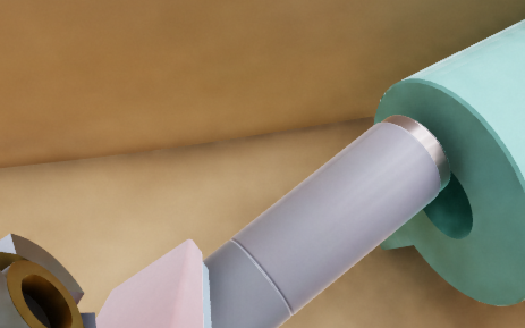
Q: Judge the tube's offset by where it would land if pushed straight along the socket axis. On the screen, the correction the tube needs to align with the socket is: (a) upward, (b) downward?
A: (b) downward
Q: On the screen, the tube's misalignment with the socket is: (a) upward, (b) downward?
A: (a) upward
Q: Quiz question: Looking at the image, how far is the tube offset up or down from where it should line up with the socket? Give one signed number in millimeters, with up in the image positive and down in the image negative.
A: +12.6 mm
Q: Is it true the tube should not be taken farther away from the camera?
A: No
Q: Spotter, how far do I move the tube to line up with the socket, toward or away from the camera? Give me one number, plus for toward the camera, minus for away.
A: -8.7 mm
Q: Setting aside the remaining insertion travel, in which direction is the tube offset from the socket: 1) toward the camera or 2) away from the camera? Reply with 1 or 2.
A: 1
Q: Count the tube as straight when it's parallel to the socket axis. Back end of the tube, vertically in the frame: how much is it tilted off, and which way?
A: 12°, down
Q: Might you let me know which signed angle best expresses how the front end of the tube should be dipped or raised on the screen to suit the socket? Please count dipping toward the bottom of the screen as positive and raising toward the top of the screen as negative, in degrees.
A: +12°
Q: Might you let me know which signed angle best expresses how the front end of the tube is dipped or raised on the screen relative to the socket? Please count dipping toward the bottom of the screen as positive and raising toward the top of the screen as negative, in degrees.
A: -12°
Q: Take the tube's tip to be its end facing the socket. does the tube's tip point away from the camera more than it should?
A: yes
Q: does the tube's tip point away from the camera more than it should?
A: yes
